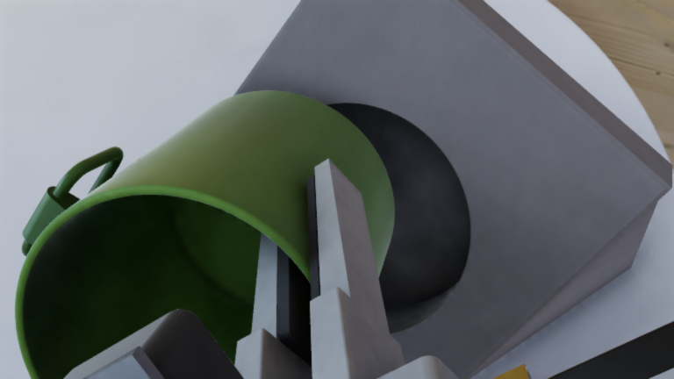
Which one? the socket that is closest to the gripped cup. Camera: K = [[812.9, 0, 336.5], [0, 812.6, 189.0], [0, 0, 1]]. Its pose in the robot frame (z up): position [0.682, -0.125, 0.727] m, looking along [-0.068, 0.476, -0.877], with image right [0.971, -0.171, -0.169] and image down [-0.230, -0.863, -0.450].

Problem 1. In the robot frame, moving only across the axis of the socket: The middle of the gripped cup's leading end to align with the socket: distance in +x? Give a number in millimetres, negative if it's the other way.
18.6
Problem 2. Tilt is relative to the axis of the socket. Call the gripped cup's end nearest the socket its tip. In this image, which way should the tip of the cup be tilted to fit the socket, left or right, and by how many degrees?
Right, 11 degrees
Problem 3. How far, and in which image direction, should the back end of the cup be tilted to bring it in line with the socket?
11° to the left
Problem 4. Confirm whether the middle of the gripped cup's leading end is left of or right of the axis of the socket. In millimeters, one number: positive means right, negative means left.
-22.2
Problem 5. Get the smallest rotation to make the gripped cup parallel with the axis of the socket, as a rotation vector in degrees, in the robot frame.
[-8, -5, -8]
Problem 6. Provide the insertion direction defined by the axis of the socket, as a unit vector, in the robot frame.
[0.35, 0.56, -0.75]
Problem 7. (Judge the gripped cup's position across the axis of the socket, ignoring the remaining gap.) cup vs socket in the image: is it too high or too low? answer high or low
high
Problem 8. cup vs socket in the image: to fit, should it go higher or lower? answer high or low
low
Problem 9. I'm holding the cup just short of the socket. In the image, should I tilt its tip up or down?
Down
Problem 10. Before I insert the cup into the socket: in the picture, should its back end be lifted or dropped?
Lifted
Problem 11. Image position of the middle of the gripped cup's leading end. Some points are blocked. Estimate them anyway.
(277, 205)
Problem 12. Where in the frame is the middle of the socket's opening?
(351, 222)
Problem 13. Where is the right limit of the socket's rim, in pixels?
(470, 236)
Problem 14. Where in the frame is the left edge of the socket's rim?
(245, 210)
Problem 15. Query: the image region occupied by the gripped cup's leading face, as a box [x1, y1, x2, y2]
[166, 89, 395, 310]
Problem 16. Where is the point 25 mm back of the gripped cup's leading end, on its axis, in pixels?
(256, 235)
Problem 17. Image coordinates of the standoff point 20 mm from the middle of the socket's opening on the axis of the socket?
(328, 240)
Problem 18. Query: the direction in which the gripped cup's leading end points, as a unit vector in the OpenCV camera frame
[0.19, -0.34, 0.92]
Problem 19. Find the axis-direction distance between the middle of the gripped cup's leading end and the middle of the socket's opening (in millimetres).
9.3 mm
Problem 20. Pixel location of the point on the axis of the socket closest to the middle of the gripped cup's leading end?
(341, 230)
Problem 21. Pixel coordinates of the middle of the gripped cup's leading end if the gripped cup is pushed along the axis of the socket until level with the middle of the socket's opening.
(290, 198)
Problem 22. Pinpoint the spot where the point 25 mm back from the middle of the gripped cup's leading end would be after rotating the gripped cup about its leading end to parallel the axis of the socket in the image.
(240, 225)
